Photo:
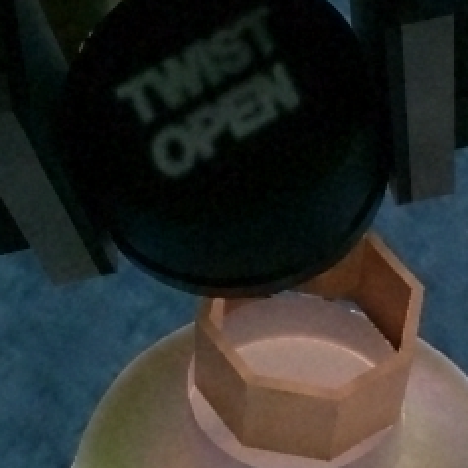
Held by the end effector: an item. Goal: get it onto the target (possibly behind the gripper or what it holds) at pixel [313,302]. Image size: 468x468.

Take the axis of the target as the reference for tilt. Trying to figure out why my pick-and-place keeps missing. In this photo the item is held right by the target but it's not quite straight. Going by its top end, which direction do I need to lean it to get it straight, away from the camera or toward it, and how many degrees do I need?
Away from the camera, 14°

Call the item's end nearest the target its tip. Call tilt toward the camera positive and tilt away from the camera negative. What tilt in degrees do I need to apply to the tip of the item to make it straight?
+14°

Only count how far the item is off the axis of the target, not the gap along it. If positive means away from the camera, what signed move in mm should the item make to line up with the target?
-5.7 mm

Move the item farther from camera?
No

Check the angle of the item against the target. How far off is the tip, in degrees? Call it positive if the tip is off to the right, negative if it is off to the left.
+9°

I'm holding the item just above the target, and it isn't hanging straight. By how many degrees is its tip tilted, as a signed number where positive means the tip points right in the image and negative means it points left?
9°

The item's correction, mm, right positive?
9.5 mm

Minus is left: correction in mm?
9.5 mm

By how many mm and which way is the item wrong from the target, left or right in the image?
9.5 mm left
